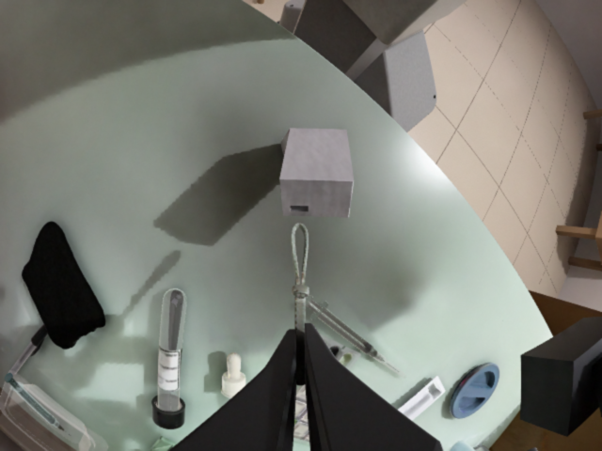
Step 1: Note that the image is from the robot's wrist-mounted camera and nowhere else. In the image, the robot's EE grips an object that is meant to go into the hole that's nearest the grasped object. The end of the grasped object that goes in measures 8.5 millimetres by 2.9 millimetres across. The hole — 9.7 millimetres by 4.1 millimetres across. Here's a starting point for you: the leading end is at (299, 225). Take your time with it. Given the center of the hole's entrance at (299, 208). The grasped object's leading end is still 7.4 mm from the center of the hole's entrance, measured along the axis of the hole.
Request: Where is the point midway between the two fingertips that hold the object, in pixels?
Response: (300, 337)

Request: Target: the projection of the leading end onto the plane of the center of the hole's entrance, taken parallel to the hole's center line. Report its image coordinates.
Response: (300, 215)

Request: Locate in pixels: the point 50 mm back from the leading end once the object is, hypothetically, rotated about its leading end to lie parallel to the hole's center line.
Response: (291, 310)

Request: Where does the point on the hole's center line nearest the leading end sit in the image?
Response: (298, 218)

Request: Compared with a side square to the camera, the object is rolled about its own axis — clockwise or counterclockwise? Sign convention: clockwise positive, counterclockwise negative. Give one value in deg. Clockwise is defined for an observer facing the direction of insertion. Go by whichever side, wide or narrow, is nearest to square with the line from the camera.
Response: 11

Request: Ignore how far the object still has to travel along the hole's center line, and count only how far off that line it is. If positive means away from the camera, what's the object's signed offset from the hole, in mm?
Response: +5.1 mm

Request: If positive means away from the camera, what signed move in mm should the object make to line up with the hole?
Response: -5.1 mm

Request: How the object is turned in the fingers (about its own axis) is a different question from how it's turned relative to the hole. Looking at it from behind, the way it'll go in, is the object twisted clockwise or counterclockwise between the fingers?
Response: clockwise

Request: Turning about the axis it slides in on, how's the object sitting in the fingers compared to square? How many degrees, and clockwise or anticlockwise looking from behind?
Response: 11 degrees clockwise

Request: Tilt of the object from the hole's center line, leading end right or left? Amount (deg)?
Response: left, 4 deg

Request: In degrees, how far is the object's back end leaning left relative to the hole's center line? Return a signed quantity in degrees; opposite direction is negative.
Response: -4

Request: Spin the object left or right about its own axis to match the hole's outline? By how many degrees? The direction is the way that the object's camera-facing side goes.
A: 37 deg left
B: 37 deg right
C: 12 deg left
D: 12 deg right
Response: C

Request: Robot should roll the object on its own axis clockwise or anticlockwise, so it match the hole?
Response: anticlockwise

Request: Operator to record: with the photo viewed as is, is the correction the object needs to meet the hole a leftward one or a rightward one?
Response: Leftward

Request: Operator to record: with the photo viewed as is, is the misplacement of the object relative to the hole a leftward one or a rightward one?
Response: Rightward
